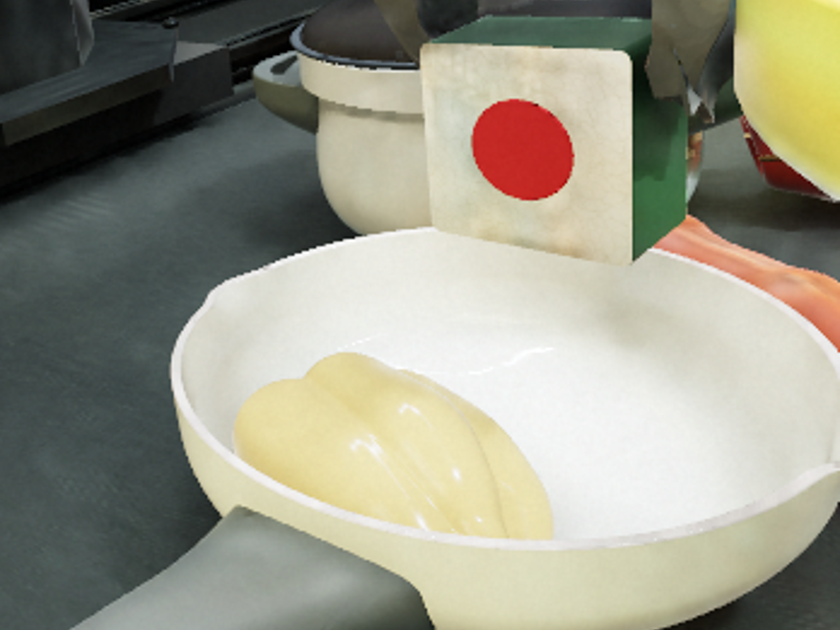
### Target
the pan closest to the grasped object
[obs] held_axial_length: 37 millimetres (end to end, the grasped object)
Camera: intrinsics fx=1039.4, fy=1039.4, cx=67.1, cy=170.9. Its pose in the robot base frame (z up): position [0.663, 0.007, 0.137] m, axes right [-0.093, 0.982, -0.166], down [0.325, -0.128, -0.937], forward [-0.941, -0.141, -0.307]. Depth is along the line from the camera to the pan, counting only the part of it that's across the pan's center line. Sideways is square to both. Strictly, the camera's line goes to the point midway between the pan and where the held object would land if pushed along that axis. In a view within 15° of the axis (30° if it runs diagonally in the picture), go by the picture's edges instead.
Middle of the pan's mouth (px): (473, 349)
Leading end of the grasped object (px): (553, 228)
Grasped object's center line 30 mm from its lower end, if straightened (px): (550, 69)
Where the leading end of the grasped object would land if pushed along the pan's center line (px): (556, 337)
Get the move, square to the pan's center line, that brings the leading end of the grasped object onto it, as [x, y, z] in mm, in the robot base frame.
[1.2, -15.4, 0.0]
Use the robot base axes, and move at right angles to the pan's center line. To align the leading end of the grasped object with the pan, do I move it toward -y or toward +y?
-y
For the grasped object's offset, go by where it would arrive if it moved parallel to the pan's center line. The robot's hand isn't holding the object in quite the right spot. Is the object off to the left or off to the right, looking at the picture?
It's off to the right.
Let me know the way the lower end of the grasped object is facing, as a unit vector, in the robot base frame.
[0.01, 0.00, -1.00]
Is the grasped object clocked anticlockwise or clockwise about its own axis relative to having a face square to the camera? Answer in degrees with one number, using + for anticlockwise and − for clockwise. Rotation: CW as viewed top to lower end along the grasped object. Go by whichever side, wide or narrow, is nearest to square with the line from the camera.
-27
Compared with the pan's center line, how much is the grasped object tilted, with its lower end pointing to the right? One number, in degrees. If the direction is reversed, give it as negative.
0
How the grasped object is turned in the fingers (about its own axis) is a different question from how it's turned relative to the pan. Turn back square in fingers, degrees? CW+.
+4°
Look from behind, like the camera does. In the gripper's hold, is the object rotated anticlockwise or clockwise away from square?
It's rotated anticlockwise by 4 degrees.
